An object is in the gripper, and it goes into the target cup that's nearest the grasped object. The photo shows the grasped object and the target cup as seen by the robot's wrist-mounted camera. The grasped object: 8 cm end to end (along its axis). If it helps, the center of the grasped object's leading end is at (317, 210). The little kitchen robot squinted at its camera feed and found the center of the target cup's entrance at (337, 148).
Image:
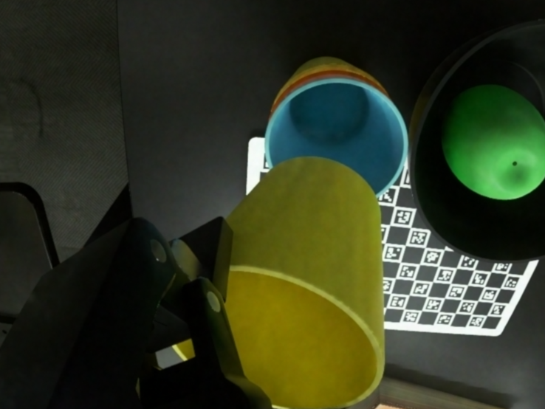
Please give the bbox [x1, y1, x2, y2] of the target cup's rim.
[268, 83, 403, 206]

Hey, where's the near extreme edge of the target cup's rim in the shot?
(329, 82)

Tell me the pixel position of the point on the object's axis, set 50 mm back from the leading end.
(289, 287)

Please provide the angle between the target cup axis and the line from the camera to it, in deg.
23°

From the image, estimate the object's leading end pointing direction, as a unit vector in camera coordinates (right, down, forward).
[0.29, -0.68, 0.68]

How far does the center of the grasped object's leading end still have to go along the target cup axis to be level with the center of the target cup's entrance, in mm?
47.6 mm

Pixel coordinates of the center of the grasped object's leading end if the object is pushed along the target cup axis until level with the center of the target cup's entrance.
(315, 166)

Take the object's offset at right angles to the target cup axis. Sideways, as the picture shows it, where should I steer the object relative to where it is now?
Further right

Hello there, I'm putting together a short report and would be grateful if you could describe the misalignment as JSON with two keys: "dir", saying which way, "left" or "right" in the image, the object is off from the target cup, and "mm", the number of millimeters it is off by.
{"dir": "left", "mm": 13.0}

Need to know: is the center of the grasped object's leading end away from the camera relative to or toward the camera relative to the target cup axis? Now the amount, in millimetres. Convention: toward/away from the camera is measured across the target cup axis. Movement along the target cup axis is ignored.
Away, 9.5 mm

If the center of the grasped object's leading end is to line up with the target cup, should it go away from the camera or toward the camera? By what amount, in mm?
Toward, 9.5 mm

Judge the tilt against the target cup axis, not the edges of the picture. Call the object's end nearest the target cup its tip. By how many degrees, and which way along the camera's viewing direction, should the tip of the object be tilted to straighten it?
4° away from the camera
